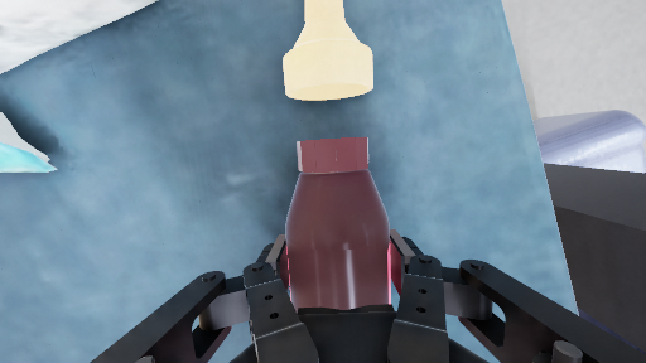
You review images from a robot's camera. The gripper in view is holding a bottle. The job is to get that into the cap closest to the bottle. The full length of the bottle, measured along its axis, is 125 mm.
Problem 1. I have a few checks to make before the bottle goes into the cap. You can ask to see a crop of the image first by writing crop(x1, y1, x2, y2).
crop(140, 0, 500, 360)
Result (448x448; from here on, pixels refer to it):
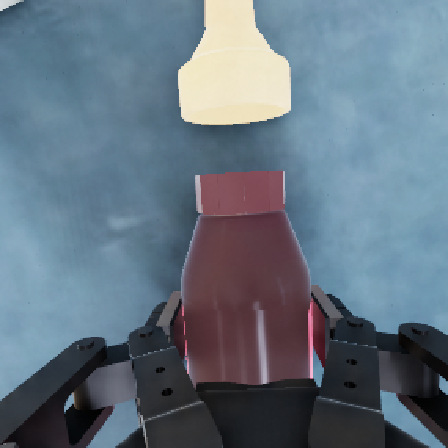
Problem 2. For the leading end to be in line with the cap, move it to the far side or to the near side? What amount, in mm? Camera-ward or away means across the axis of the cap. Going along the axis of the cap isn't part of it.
Unclear from this view: somewhere between 7 mm to the near side and 7 mm to the far side. A closer look or another angle would help.
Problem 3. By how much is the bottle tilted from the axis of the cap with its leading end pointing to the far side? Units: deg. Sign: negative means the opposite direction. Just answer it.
1
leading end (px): (239, 173)
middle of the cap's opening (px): (235, 115)
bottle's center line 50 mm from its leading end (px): (245, 287)
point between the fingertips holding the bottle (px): (246, 309)
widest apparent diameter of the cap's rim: 97 px
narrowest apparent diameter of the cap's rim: 19 px
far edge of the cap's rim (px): (236, 123)
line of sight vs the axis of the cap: 80°
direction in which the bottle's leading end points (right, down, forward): [-0.06, -0.99, -0.14]
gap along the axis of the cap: 23 mm
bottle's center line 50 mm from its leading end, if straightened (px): (246, 286)
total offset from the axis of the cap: 2 mm
